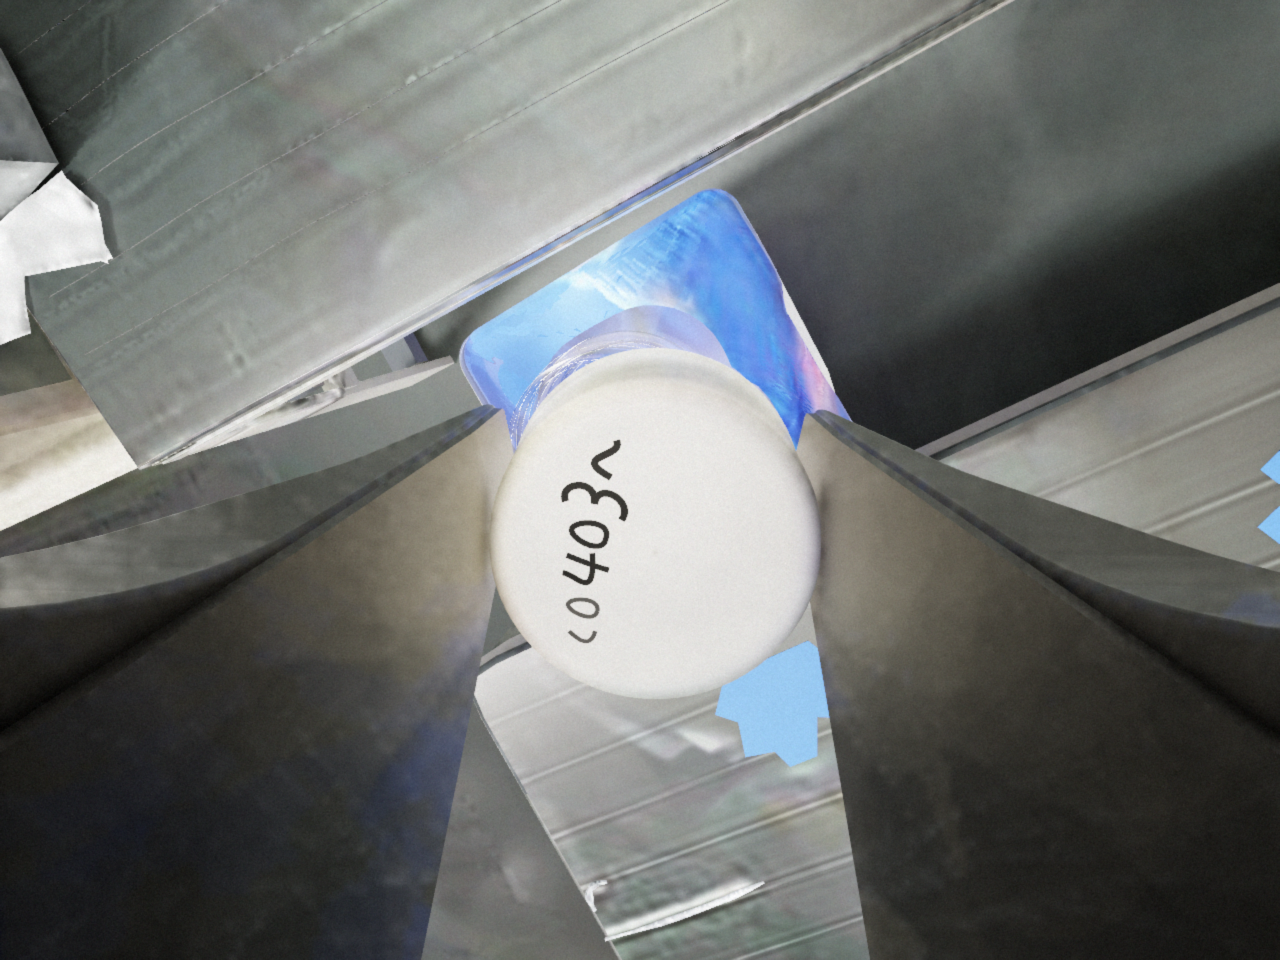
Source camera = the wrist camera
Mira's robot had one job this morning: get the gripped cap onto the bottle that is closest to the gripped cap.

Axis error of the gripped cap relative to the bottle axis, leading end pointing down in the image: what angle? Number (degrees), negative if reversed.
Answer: -2
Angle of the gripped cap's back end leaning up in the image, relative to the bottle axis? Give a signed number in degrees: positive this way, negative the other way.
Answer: -2
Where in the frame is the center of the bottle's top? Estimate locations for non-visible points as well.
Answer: [595, 447]
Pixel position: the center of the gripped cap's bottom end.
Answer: [655, 490]
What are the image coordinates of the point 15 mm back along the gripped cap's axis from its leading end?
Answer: [655, 523]
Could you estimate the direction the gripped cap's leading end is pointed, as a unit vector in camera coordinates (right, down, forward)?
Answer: [0.02, -0.27, 0.96]
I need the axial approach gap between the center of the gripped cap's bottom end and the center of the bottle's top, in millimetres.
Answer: 29
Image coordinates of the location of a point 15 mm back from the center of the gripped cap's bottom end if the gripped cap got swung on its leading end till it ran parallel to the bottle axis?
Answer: [637, 519]
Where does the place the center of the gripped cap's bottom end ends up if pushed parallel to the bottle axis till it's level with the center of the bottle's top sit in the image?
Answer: [680, 449]
